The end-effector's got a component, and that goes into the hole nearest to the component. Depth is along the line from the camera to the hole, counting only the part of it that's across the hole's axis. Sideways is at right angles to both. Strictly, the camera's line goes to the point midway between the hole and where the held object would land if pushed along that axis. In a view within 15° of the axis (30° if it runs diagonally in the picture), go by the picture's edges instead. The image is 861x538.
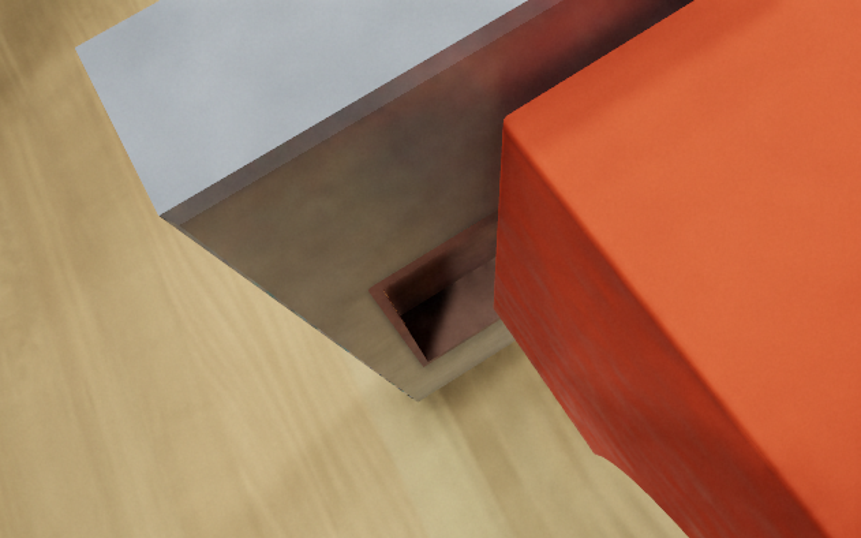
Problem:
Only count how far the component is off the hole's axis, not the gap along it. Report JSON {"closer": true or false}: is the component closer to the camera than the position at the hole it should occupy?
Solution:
{"closer": true}
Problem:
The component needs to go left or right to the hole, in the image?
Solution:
Left
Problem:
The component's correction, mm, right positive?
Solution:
-25.0 mm
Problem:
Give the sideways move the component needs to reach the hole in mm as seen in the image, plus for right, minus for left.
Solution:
-25.0 mm
